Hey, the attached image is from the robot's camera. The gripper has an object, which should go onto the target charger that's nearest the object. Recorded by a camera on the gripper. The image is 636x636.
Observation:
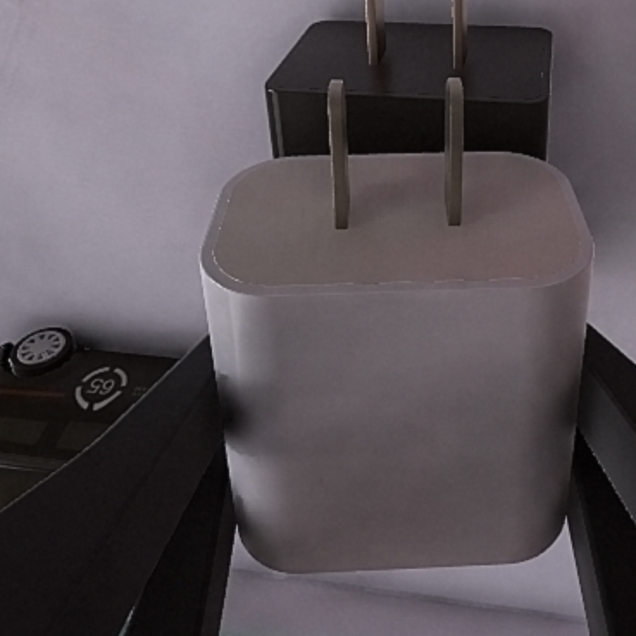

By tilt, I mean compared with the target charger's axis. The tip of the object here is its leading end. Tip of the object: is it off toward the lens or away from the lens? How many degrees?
Away from the lens, 4°

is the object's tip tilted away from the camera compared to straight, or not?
yes

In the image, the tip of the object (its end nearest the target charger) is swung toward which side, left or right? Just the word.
left

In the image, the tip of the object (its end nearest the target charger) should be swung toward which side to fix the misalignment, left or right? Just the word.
right
